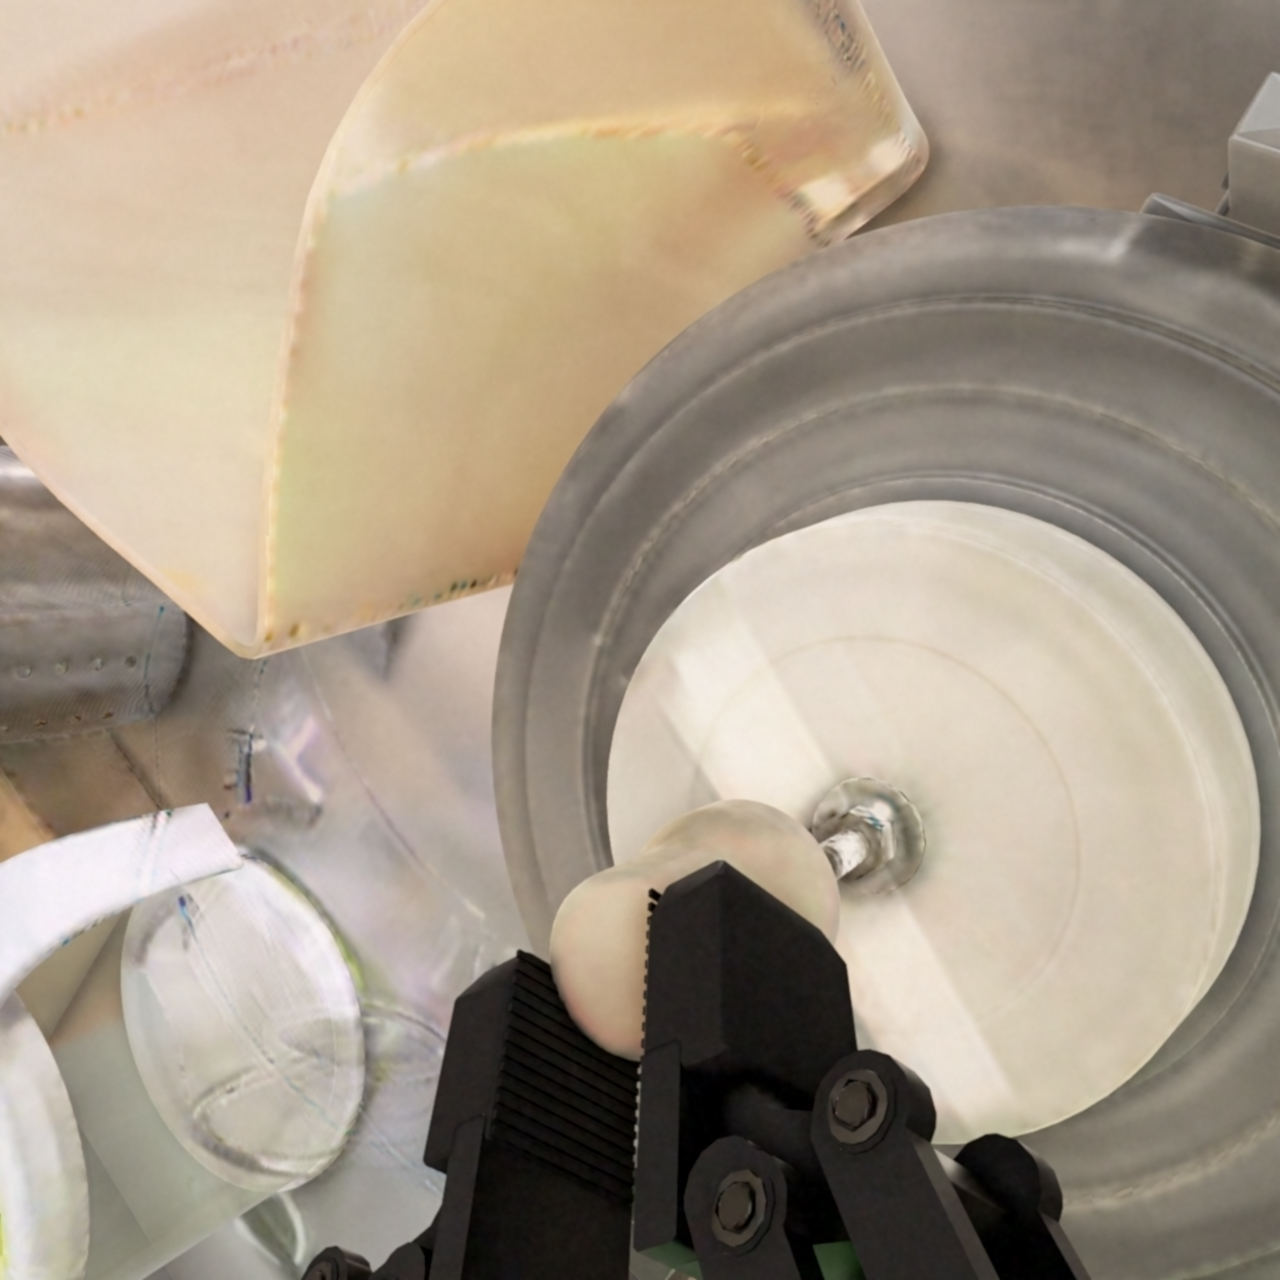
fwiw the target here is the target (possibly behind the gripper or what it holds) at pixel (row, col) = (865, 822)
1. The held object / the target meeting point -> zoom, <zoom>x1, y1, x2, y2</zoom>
<zoom>600, 740, 940, 1080</zoom>
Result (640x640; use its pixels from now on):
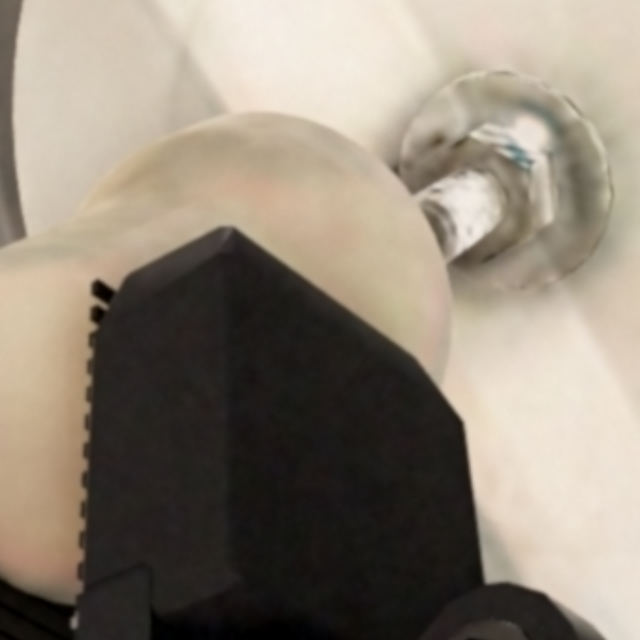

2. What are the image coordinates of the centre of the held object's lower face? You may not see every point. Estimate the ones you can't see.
(279, 293)

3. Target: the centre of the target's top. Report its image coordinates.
(419, 236)

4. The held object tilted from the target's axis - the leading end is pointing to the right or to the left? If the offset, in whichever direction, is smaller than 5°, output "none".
none

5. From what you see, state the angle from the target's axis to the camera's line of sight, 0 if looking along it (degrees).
26

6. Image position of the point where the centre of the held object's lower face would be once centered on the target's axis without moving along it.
(329, 296)

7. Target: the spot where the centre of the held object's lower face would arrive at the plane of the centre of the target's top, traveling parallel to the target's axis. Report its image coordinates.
(372, 235)

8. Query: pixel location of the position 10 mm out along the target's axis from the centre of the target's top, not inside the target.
(358, 277)

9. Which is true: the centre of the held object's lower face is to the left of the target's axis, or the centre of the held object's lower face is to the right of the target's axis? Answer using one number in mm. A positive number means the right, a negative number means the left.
-3.2

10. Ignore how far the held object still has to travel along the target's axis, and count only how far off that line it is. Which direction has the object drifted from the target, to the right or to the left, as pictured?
It has drifted to the left.

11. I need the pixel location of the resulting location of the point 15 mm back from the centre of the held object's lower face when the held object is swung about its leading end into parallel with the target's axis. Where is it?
(159, 369)

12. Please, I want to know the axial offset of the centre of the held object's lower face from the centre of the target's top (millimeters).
14.2
